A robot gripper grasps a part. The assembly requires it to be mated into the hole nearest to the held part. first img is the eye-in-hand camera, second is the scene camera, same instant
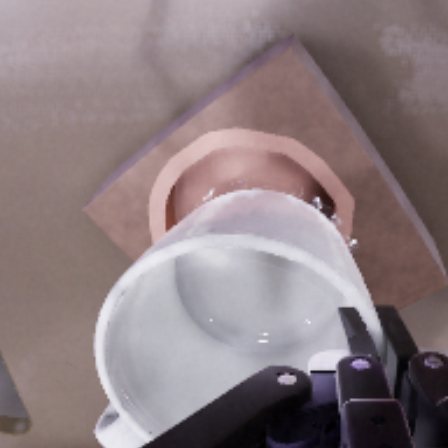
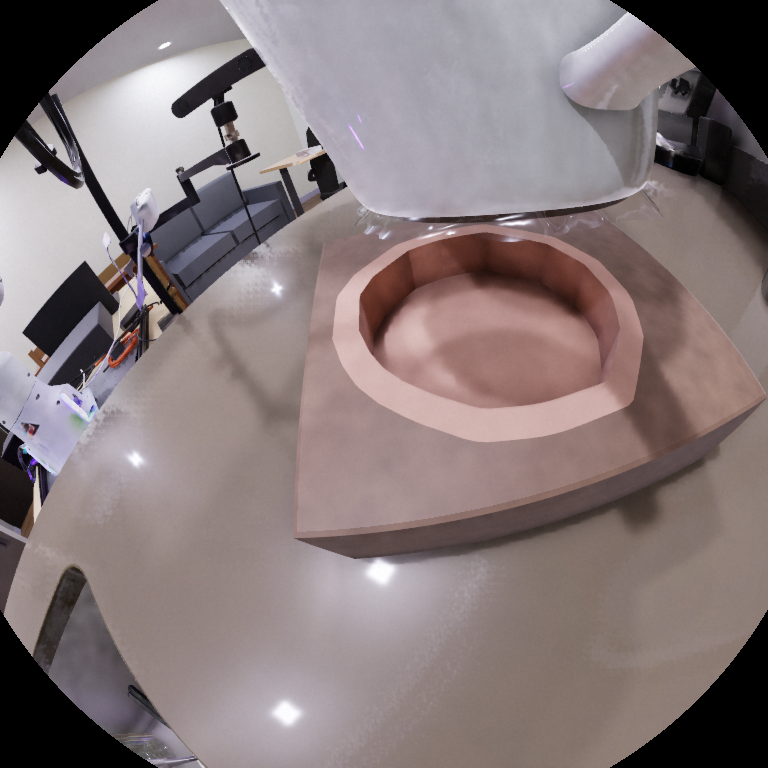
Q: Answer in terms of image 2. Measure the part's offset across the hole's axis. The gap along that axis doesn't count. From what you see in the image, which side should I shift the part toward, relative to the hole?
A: The left
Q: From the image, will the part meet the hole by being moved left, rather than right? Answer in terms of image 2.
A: Yes
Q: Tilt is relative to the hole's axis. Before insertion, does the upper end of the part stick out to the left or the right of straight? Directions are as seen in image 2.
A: left
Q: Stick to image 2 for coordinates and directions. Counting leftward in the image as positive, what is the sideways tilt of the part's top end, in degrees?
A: 7.8°
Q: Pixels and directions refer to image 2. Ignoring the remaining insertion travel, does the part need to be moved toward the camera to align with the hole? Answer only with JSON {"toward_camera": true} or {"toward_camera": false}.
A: {"toward_camera": true}
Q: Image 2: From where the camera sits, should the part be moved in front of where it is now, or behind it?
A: in front
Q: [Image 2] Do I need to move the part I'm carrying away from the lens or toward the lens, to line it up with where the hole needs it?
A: I need to move it toward the lens.
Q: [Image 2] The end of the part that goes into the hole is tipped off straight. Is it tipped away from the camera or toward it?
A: toward
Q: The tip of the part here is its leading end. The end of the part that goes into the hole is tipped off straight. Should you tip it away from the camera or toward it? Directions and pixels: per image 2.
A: away
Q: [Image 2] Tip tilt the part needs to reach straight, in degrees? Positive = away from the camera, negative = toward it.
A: +1.5°
